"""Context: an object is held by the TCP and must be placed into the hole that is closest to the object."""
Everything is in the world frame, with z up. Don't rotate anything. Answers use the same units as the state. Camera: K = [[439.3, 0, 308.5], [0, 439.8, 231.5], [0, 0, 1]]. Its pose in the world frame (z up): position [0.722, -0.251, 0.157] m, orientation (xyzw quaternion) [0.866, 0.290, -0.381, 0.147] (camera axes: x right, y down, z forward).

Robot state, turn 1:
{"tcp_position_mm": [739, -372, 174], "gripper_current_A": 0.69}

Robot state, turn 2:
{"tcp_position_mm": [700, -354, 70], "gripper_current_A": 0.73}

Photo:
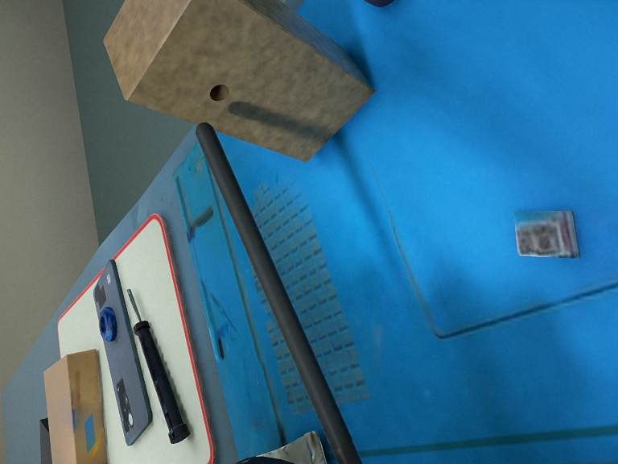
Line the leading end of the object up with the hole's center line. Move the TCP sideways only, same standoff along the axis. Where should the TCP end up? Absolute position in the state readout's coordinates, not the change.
[701, -350, 60]
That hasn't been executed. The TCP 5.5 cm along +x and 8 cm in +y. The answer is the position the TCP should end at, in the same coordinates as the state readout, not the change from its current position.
[755, -274, 70]
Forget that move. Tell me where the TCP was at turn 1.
[739, -372, 174]
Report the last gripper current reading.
0.73 A
